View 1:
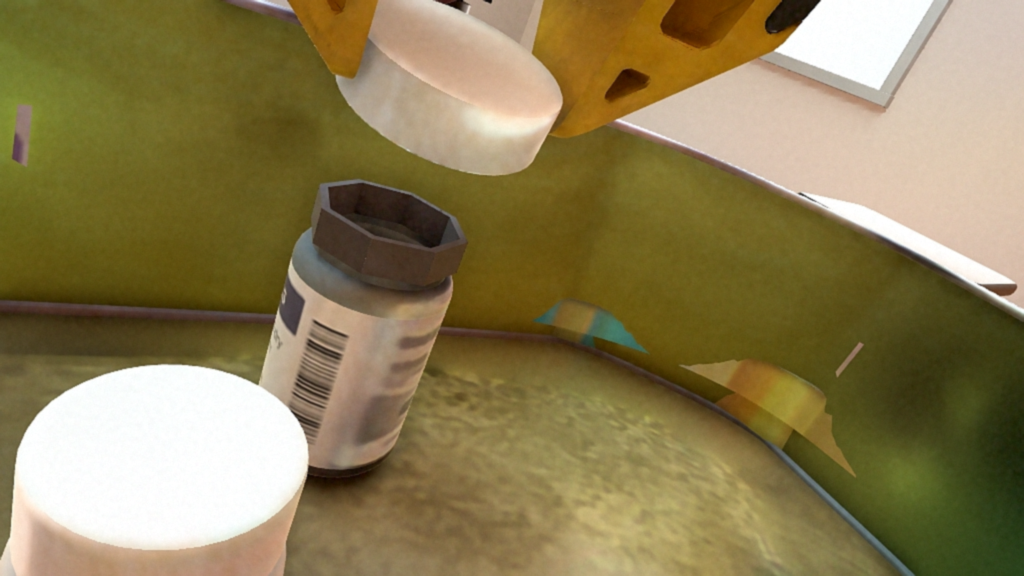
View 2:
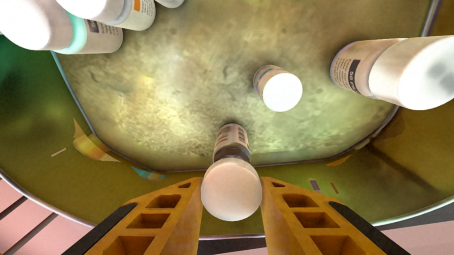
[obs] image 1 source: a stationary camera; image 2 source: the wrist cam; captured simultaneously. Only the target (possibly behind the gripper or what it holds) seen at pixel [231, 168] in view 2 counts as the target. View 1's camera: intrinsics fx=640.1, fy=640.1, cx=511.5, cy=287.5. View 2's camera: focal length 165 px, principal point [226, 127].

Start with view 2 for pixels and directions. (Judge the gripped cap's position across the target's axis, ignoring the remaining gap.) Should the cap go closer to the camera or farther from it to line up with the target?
Farther
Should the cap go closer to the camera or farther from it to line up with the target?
Farther
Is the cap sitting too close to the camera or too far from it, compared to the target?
Too close
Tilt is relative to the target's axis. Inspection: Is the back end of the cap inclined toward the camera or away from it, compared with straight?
The back end is inclined 14° toward the camera.
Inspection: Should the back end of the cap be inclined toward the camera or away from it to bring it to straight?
The back end should be inclined 14° away from the camera.
